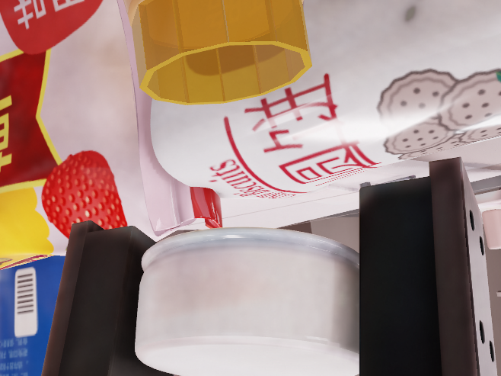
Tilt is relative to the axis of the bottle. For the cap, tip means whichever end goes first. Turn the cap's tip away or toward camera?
toward
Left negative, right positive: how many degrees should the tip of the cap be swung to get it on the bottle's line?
-10°
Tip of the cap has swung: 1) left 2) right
2
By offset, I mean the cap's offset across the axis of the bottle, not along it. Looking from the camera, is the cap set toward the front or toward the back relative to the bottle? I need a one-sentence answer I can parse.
It is set toward the front.
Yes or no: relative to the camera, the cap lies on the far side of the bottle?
No
